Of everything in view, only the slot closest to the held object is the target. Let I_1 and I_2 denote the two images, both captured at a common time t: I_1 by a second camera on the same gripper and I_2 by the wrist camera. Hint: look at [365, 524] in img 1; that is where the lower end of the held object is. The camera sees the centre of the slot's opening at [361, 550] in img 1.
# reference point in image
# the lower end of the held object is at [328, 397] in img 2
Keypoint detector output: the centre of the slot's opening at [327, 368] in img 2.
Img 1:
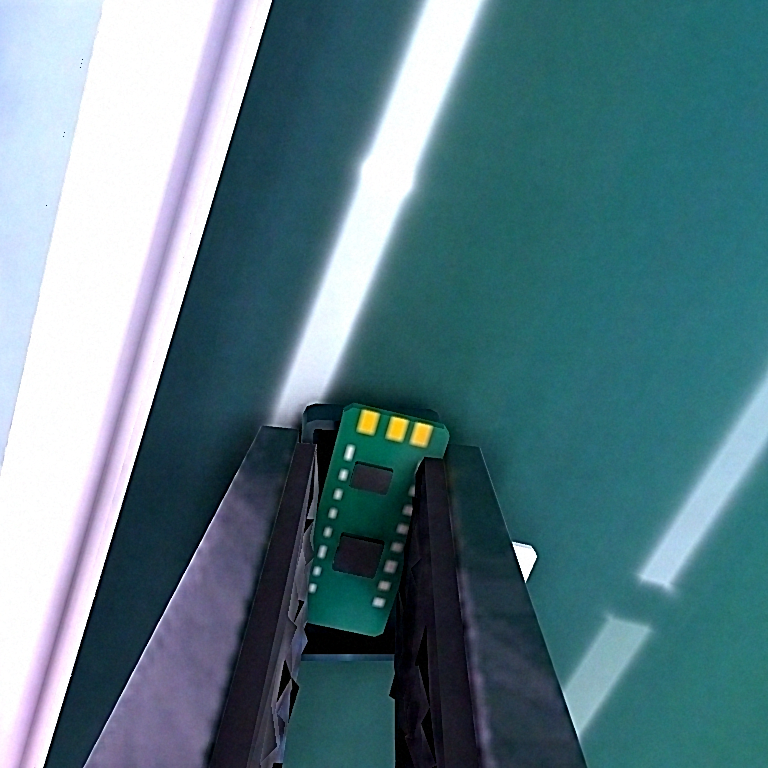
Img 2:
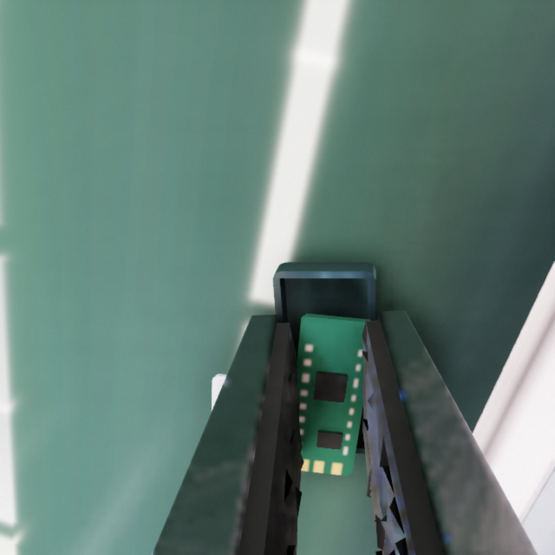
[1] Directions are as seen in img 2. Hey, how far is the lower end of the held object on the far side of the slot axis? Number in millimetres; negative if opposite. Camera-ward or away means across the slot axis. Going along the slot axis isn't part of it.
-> 4.4
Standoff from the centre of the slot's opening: 1.3 mm
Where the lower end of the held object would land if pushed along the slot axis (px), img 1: [364, 517]
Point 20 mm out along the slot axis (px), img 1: [381, 692]
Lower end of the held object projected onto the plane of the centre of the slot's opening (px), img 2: [328, 392]
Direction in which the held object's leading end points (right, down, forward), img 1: [0.02, -0.42, 0.91]

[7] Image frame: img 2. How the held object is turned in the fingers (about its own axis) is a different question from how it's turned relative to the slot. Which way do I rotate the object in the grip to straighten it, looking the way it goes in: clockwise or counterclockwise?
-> counterclockwise

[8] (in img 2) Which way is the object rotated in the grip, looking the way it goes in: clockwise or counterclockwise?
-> clockwise

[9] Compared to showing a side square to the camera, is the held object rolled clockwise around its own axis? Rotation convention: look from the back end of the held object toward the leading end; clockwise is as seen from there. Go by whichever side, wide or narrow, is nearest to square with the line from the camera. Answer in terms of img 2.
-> Yes

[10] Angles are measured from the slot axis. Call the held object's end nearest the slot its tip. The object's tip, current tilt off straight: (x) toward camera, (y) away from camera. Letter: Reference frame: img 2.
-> y

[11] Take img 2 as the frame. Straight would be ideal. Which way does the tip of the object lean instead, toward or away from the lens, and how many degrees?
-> Away from the lens, 3°
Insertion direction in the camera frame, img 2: [0.21, -0.37, 0.90]
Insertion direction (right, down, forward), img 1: [-0.12, -0.42, 0.90]
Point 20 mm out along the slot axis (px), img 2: [308, 459]

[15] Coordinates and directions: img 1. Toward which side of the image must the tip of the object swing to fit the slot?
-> Left

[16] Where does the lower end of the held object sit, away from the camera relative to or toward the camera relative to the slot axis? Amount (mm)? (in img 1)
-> 4.5 mm toward

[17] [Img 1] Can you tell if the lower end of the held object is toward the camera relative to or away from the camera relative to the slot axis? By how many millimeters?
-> 4.5 mm toward
